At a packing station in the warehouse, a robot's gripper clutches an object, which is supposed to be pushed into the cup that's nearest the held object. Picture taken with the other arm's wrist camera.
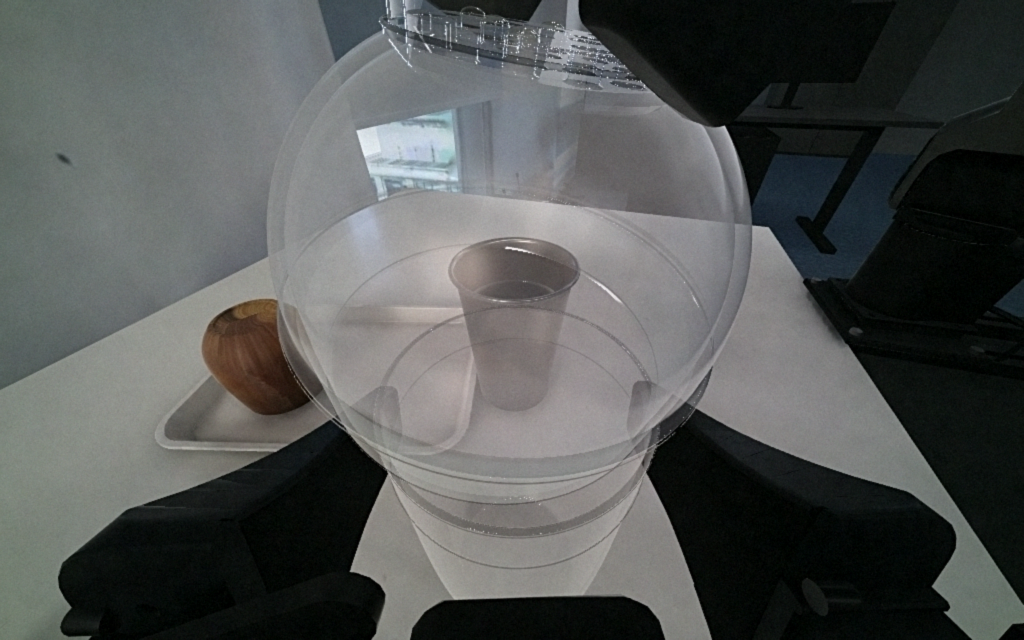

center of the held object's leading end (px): (500, 331)
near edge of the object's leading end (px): (495, 505)
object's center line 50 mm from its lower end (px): (532, 109)
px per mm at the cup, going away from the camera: 2.4
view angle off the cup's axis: 41°
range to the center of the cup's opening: 10.6 cm
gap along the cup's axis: 25.3 mm
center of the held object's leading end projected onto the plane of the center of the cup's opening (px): (502, 395)
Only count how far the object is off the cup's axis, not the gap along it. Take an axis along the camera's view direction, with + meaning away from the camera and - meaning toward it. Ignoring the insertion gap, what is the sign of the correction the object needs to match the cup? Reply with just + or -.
+
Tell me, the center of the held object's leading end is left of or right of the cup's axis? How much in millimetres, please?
left, 4.3 mm
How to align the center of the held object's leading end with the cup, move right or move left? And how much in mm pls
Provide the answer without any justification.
right, 4.3 mm
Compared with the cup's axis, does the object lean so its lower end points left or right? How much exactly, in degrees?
left, 7°
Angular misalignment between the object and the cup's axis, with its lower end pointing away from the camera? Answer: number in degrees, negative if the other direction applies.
+7
